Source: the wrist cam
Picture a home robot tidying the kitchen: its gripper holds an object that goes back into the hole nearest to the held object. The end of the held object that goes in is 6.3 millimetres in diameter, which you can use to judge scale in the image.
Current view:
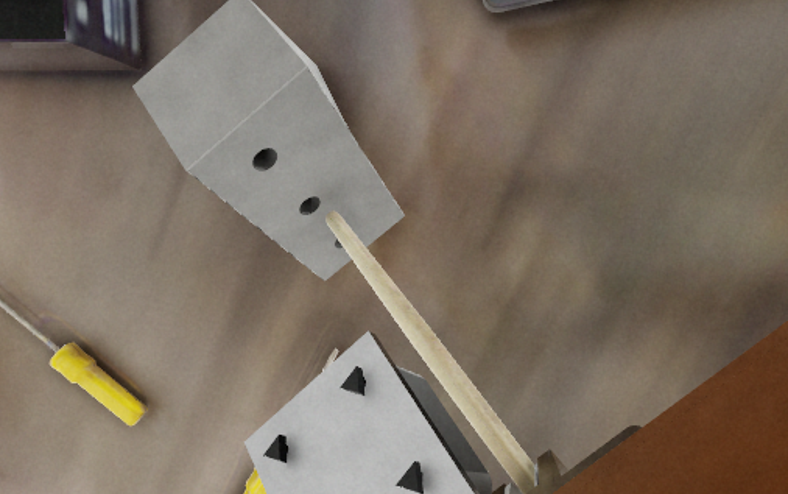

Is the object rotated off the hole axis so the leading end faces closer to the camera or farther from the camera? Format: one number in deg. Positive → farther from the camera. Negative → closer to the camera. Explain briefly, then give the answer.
If it were straight, the object would be seen about 55° from end-on
It's seen about 55° from end-on
Its back end leans 55 - 55 = 0°
=> 0
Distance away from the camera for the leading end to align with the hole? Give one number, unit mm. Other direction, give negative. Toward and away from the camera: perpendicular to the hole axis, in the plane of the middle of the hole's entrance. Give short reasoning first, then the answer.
Leading end at (329, 214), hole at (309, 206)
Gap along the axis ≈ 6.4 mm
Pushed straight in, it lands at (320, 202)
Its miss has a component of 4.0 px farther from the camera
Scale that way ≈ 1.73 px/mm
Offset = 4.0 / 1.73 = 2.3 mm
=> -2.3
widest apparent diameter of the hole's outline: 24 px
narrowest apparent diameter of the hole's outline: 15 px
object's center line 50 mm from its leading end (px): (408, 318)
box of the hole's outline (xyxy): [299, 196, 320, 215]
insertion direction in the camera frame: [-0.54, -0.73, 0.41]
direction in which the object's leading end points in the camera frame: [-0.54, -0.74, 0.40]
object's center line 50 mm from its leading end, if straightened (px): (408, 318)
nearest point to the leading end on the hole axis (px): (318, 217)
